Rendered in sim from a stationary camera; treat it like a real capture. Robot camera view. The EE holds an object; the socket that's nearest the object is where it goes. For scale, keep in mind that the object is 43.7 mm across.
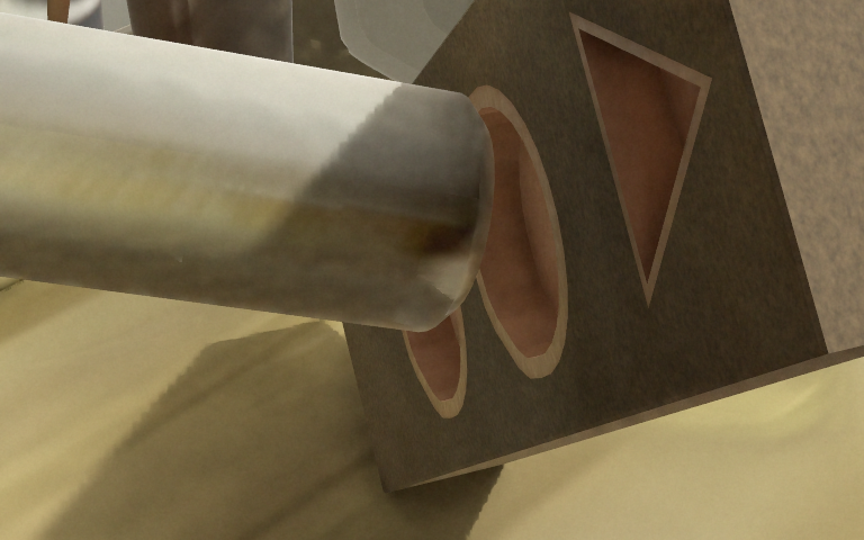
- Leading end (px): (460, 215)
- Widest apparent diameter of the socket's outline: 255 px
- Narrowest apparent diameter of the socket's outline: 80 px
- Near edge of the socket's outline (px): (551, 226)
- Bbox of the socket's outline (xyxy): [465, 107, 558, 357]
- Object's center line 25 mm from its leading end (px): (329, 195)
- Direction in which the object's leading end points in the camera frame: [0.95, 0.14, 0.28]
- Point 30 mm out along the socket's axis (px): (356, 266)
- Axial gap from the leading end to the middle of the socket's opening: 9.9 mm
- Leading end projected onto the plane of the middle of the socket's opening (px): (511, 205)
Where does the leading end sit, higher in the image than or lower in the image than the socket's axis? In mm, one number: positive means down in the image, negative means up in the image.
-5.2
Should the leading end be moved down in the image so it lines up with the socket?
Yes
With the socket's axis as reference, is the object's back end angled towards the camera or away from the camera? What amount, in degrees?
Towards, 1.5°
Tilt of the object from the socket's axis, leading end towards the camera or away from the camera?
Away
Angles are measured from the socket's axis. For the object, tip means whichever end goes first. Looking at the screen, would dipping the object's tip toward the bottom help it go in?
No
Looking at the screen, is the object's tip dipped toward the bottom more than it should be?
Yes
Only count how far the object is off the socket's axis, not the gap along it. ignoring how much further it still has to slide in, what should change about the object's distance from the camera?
make it farther
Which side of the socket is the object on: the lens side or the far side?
the lens side
